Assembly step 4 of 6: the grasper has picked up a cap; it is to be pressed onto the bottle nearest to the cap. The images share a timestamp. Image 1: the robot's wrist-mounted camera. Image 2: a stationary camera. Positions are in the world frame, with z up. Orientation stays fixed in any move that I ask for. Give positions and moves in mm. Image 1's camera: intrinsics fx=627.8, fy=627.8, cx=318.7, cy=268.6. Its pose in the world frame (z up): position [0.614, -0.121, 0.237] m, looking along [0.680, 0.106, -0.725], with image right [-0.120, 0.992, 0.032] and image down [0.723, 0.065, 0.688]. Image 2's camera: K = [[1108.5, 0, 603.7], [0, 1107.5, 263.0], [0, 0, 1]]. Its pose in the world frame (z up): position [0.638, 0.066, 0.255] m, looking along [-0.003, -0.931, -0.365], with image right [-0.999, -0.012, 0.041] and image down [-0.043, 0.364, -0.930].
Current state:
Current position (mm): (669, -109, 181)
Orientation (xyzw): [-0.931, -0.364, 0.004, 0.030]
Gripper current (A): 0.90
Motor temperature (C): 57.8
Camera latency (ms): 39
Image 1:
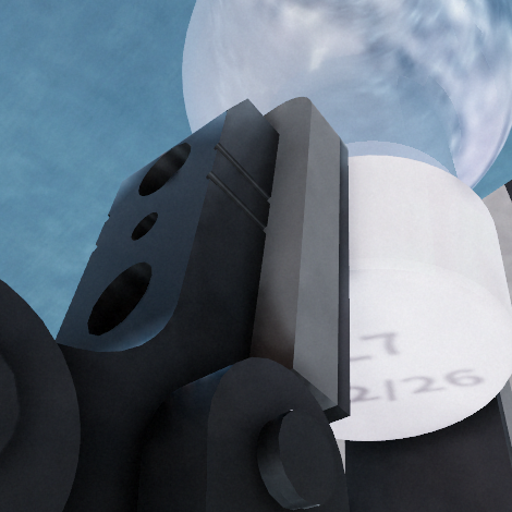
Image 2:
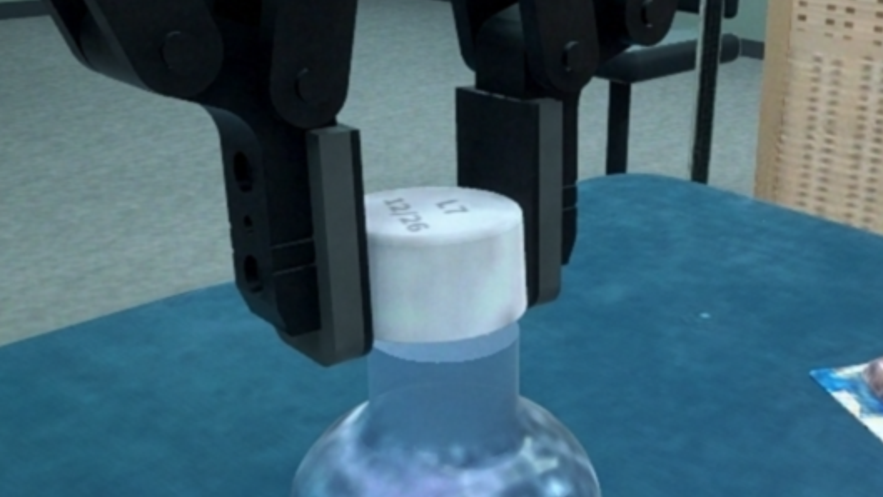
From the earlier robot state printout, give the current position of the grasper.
(669, -109, 181)
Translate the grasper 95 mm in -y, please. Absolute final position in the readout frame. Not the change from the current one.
(669, -204, 181)
